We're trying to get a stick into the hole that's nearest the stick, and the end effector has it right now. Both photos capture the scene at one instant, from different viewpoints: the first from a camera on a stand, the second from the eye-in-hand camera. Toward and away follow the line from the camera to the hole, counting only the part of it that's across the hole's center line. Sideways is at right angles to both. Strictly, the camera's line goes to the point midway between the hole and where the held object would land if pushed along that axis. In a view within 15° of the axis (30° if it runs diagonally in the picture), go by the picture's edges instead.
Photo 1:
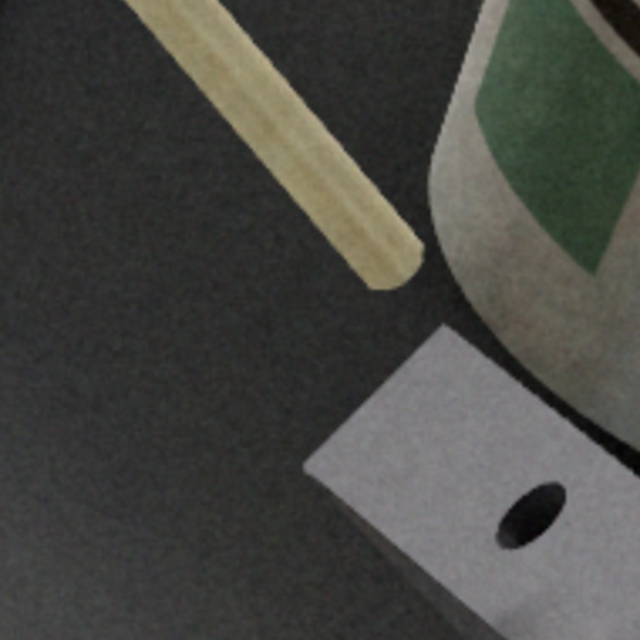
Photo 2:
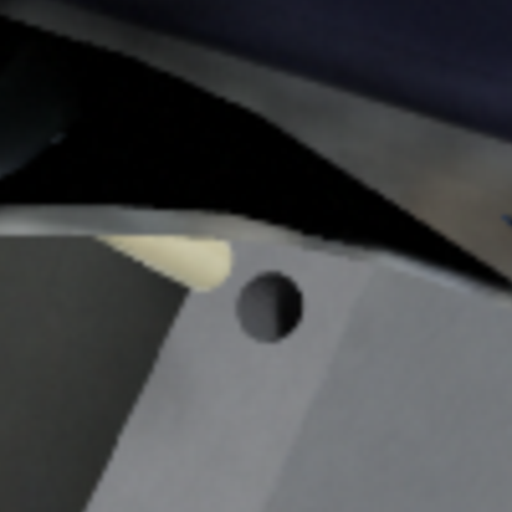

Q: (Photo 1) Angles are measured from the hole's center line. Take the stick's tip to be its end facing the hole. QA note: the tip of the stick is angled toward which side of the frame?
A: Left

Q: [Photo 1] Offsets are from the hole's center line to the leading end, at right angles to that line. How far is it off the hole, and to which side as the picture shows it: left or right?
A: 5.1 mm to the right

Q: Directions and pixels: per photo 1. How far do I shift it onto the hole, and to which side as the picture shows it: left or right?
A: 5.1 mm to the left
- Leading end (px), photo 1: (399, 269)
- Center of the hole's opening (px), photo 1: (530, 516)
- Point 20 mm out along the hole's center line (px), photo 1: (354, 330)
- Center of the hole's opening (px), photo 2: (269, 307)
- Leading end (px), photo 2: (207, 262)
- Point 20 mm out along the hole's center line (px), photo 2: (164, 237)
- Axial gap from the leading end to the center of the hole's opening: 21.1 mm
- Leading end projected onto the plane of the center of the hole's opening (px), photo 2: (317, 335)
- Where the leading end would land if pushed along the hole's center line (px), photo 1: (584, 466)
